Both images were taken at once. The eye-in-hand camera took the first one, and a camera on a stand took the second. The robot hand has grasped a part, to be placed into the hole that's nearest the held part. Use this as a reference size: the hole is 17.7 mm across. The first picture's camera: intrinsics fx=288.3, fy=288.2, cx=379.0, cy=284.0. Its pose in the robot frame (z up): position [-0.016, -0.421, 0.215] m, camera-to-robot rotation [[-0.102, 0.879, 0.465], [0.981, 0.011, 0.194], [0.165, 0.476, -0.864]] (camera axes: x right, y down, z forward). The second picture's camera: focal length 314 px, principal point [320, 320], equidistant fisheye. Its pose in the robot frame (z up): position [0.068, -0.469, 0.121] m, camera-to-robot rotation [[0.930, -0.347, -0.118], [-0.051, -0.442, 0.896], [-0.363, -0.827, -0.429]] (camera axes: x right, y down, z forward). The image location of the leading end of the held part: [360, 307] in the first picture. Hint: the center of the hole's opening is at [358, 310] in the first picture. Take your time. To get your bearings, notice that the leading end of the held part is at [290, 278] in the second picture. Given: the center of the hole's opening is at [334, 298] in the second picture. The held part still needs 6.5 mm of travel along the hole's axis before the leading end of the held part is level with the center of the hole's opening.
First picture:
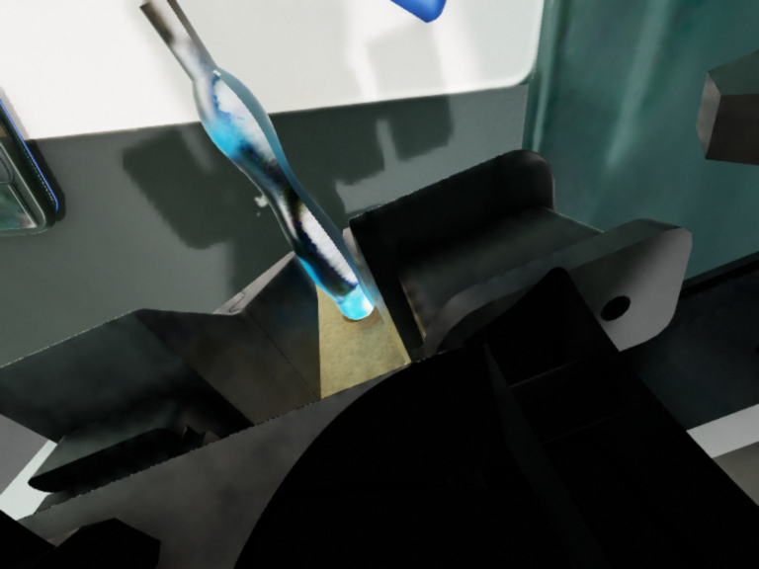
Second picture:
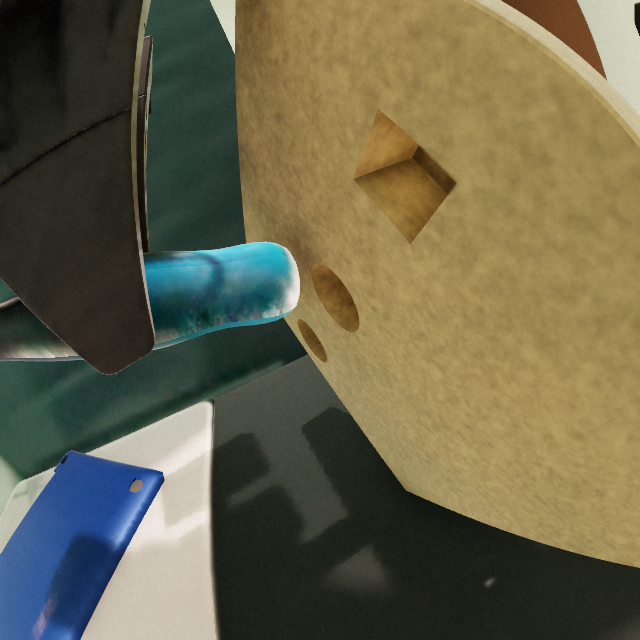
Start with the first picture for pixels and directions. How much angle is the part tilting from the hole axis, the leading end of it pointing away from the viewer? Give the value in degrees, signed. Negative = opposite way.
21
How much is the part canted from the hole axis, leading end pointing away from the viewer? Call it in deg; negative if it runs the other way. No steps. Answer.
21
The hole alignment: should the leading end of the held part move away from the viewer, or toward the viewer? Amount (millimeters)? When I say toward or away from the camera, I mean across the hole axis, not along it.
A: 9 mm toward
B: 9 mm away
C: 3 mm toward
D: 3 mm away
B
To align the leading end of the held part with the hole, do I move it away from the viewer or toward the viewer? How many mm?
away, 9 mm
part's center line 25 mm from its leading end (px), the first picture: [340, 276]
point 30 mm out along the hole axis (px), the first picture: [332, 261]
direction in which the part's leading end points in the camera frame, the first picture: [0.28, 0.56, 0.78]
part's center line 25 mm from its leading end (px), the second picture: [174, 296]
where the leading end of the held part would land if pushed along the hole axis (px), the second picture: [314, 265]
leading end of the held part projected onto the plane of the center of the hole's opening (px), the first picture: [365, 317]
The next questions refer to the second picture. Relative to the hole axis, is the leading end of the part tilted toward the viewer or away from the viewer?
away
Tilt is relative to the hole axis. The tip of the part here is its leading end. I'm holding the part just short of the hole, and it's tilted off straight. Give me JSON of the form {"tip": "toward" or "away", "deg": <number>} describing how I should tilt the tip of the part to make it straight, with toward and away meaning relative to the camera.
{"tip": "toward", "deg": 9}
